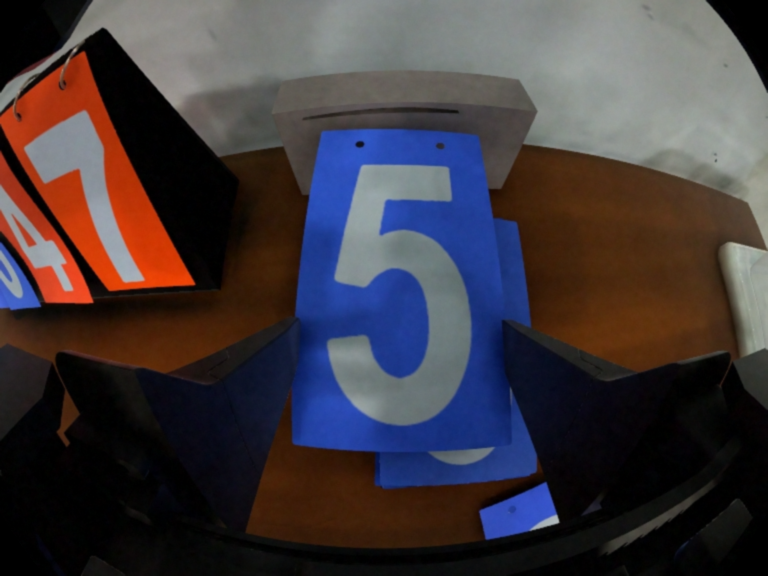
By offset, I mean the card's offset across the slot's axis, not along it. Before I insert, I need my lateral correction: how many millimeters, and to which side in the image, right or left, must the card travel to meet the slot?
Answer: 8.5 mm, left
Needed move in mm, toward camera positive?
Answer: 3.7 mm
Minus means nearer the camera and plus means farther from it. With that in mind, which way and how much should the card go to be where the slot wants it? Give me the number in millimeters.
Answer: -3.7 mm
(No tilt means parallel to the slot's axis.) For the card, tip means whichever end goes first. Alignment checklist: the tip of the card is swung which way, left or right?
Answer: right
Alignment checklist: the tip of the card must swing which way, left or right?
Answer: left
